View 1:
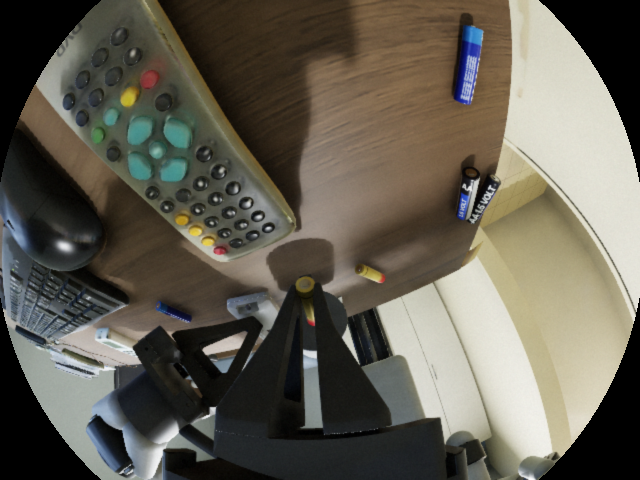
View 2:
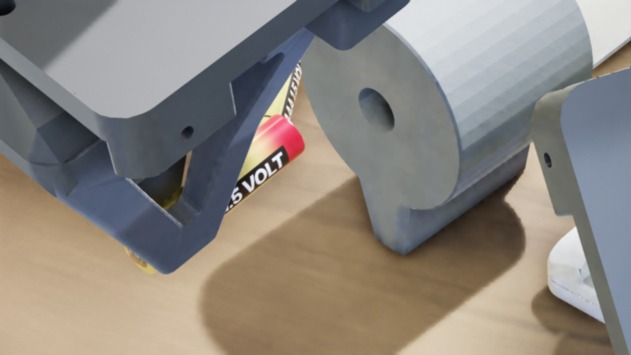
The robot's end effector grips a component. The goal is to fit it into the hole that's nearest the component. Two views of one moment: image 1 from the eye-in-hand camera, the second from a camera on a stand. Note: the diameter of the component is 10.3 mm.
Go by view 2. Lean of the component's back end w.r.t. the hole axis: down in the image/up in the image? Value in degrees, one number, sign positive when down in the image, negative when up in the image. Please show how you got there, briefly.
Leading end at [289, 132]
30 mm back along its center line: [185, 215]
If it were straight, that would be at [180, 201]
The difference has a component of 14.9 px down in the image
At about 4.86 px/mm, that's 14.9 / 4.86 = 3.1 mm
Its back end leans asin(3.1 / 30) = 6° that way, so its leading end points up in the image
Answer: +6
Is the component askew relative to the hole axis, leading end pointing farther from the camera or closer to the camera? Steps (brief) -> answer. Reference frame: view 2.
Leading end at [289, 132]
30 mm back along its center line: [185, 215]
If it were straight, that would be at [180, 201]
The difference has a component of 5.4 px farther from the camera
At about 1.97 px/mm, that's 5.4 / 1.97 = 2.7 mm
Its back end leans asin(2.7 / 30) = 5° that way, so its leading end points closer to the camera
Answer: Closer
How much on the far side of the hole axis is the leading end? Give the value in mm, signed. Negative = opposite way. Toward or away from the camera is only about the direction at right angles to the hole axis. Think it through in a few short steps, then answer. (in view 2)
View 2: leading end at [289, 132], hole at [376, 110]
View 1: leading end at [314, 319], hole at [314, 319]
Let g be the gap along the axis, d the offset away from view 2's camera, and s the offset downward in view 2
s ≈ -6.2 mm
In view 2 it looks 18.2 mm out along the axis: 0.85 g + 0.53 d + 0.01 s = 18.2
In view 1 it looks 0.1 mm across the axis (right is positive): 0.75 d - 0.66 s = 0.1
Solving: g = 24.8 mm, d = -5.3 mm
Answer: -5.3
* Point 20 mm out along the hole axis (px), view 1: [312, 310]
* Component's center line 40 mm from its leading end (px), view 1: [305, 287]
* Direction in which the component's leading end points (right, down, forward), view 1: [0.10, 0.71, 0.70]
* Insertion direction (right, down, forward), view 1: [0.06, 0.61, 0.79]
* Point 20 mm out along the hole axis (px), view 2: [311, 152]
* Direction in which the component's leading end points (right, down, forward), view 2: [0.71, -0.59, 0.39]
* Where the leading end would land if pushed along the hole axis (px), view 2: [372, 80]
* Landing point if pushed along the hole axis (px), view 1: [317, 328]
